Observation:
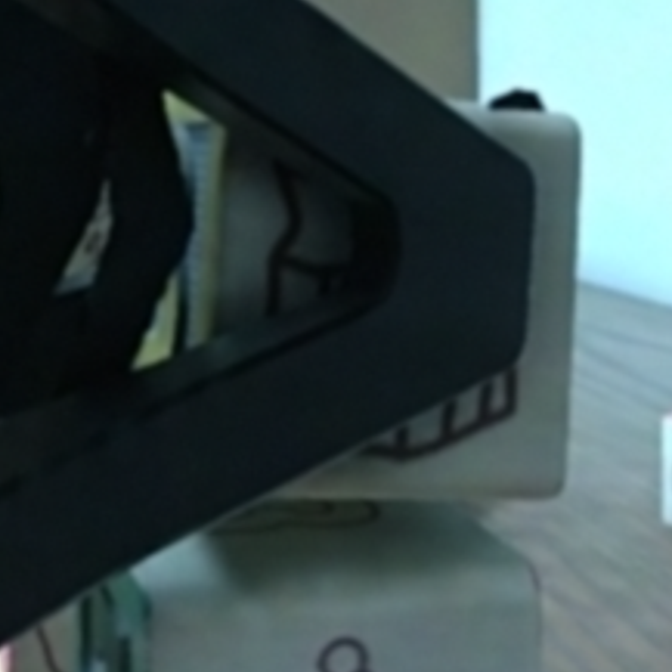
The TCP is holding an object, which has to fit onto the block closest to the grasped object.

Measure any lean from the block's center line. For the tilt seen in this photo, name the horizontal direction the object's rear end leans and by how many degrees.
Right, 4°
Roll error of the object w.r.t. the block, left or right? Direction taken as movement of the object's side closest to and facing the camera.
Right
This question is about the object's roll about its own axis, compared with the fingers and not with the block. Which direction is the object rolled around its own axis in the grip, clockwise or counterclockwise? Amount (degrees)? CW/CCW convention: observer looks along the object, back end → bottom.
8 deg clockwise
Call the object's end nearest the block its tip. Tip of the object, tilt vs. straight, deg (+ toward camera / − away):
3°
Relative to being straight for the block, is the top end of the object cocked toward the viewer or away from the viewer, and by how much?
Away from the viewer, 3°
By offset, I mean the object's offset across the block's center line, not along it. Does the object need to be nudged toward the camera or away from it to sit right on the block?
Toward it
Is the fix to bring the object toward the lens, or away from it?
Toward the lens, 1.4 mm.
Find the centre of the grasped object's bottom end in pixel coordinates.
(309,455)
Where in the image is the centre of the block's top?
(285,512)
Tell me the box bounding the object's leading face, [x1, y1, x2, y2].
[97, 411, 566, 508]
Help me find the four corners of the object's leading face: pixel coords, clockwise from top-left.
(97,411), (394,420), (566,508), (192,504)
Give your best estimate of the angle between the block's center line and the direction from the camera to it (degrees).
72
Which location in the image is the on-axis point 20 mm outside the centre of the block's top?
(286,268)
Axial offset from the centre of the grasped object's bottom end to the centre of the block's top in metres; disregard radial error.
0.0043 m
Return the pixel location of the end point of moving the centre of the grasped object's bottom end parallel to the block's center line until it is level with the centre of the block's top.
(309,507)
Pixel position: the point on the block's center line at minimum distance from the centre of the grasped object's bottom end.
(285,459)
